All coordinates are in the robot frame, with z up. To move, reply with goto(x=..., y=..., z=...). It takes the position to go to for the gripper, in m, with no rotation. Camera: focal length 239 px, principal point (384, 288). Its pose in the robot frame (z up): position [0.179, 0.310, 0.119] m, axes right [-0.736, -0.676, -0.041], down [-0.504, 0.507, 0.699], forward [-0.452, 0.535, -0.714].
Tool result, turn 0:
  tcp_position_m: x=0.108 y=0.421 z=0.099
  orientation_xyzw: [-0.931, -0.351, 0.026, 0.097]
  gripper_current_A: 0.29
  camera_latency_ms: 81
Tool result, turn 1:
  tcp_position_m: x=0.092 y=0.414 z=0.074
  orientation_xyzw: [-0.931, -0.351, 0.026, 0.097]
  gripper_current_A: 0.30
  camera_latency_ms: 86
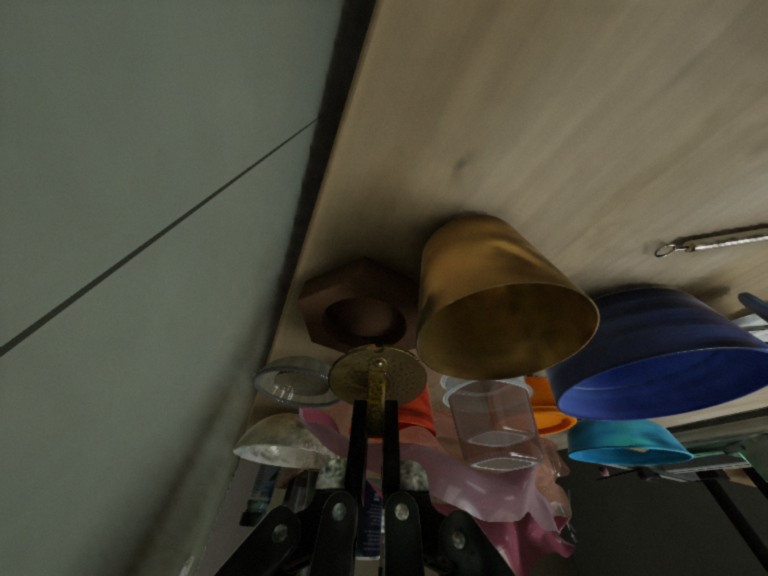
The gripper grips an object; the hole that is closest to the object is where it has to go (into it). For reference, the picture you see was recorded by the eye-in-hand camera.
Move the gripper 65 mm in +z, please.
goto(x=0.092, y=0.414, z=0.139)

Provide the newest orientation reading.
[-0.931, -0.351, 0.026, 0.097]

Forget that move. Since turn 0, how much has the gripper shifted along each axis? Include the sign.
x=-0.016 y=-0.007 z=-0.025

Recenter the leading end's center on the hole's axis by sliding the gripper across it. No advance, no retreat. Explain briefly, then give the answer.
Now at x=0.092 y=0.414 z=0.074
Move by x=0.011 y=0.005 z=0.000
x: 0.092 + 0.011 = 0.103
y: 0.414 + 0.005 = 0.419
z: 0.074 + 0.000 = 0.074
=> goto(x=0.103, y=0.419, z=0.074)
